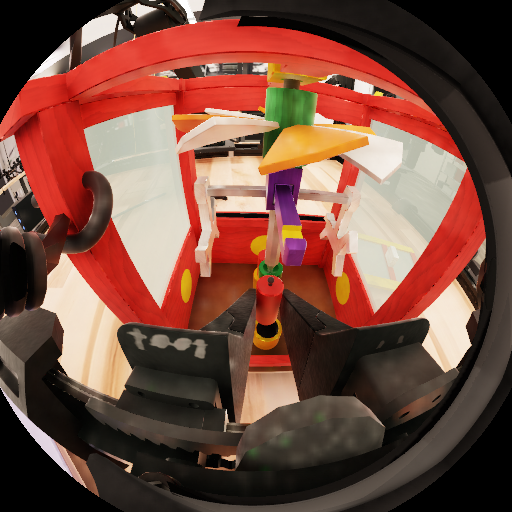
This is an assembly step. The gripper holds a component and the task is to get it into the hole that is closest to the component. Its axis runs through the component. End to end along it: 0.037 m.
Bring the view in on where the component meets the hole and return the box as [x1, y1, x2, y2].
[210, 260, 320, 370]
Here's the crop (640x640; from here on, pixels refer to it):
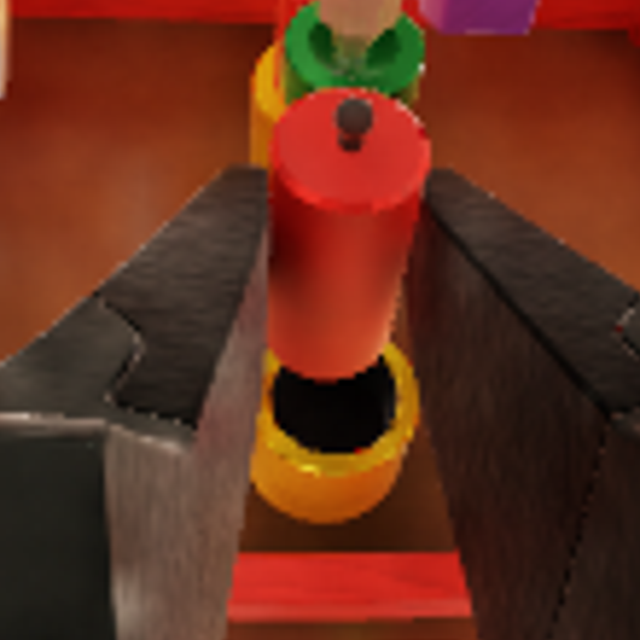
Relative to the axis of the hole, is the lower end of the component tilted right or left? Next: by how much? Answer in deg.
right, 1°
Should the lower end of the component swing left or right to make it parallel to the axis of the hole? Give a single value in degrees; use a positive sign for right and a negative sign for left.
-1
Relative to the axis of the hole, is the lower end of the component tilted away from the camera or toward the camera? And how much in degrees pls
toward, 2°
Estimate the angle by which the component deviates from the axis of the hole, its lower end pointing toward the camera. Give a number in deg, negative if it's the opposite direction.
+2
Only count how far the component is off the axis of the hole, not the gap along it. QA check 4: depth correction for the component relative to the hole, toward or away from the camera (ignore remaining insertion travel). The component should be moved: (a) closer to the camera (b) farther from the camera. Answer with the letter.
a
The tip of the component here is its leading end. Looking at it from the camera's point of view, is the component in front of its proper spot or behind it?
behind
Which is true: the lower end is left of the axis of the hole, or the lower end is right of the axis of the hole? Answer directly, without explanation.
left
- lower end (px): [325, 325]
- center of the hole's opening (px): [334, 395]
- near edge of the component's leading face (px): [314, 381]
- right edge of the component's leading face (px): [388, 336]
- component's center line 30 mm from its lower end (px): [348, 157]
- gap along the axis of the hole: 12.9 mm
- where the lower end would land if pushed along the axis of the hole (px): [316, 376]
